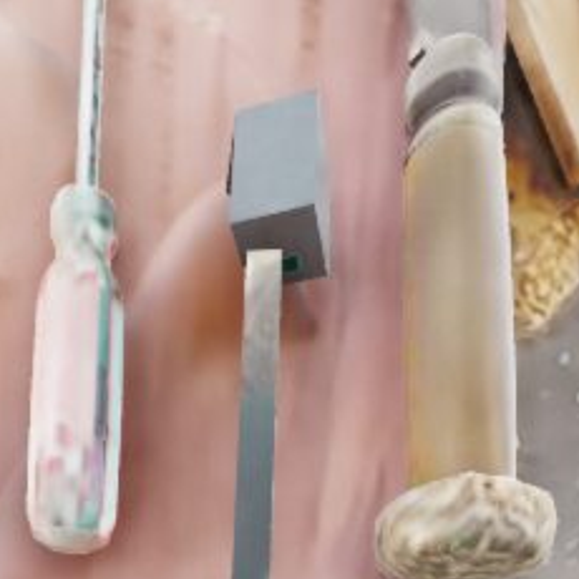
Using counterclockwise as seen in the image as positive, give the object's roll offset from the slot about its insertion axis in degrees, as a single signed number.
-11

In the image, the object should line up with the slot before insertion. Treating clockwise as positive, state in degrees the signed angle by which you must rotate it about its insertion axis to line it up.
-11°

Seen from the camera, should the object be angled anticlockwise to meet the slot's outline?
Yes

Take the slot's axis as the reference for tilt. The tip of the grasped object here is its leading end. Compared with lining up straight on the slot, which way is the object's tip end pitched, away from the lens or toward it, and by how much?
Toward the lens, 5°

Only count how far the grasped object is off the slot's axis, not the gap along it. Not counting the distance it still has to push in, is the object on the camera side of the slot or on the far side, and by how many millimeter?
On the camera side, 8 mm.

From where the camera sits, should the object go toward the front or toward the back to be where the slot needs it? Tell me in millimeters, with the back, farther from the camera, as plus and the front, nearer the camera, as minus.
+8 mm

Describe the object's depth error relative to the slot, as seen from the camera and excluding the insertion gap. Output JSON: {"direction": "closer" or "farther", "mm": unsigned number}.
{"direction": "closer", "mm": 8}

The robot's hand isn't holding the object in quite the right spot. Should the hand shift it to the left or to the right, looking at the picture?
It should shift it to the right.

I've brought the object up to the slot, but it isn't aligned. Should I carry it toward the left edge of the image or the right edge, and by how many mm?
The right edge, 4 mm
